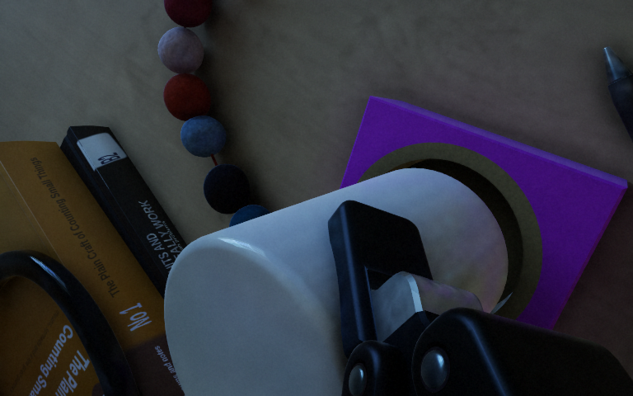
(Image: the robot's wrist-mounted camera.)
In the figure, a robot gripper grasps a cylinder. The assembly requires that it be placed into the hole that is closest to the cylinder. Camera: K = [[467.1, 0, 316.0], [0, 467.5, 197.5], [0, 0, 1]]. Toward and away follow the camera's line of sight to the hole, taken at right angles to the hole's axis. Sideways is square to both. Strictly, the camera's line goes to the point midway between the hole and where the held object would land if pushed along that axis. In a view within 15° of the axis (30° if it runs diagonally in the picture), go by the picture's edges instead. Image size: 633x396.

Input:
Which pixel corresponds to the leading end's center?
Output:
[423, 248]
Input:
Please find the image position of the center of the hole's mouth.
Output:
[430, 244]
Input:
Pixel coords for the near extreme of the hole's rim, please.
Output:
[508, 201]
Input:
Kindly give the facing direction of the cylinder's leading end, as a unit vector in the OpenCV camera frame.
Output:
[0.62, -0.23, 0.75]
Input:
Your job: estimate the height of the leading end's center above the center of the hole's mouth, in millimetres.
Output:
8.3
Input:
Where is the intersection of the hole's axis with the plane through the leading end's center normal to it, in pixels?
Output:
[423, 248]
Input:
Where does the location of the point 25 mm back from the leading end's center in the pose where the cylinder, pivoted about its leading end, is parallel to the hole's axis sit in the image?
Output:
[396, 263]
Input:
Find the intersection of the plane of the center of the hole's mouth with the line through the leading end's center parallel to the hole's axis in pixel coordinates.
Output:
[430, 244]
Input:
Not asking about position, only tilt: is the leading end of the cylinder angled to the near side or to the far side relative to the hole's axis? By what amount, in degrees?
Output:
9° to the near side
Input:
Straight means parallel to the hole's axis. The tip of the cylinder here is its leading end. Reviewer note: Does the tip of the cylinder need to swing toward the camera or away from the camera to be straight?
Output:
The tip needs to swing 9° away from the camera.
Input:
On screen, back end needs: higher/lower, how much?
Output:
Higher, 3°
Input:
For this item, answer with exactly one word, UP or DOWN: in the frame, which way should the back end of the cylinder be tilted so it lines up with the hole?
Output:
UP
